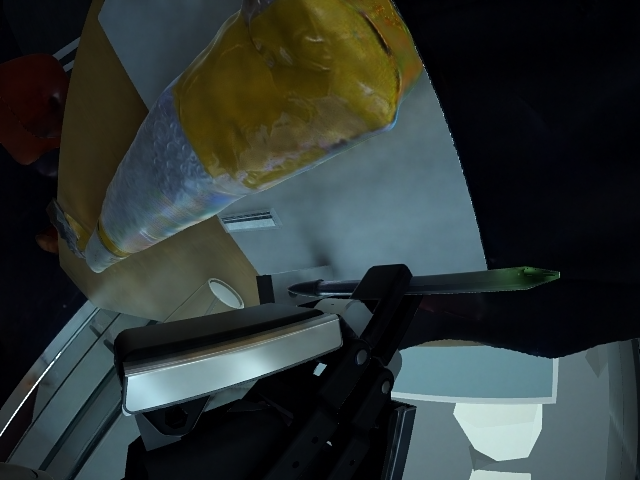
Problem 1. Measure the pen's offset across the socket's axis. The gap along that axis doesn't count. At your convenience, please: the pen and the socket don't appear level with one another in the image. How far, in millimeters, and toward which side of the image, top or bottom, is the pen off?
Toward the top, 2.0 mm
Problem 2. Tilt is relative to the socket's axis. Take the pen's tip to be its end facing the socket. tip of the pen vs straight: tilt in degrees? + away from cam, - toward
+7.2°
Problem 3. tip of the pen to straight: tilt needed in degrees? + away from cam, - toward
-7.2°
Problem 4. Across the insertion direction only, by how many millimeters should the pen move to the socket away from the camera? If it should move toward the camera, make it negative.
+7.7 mm
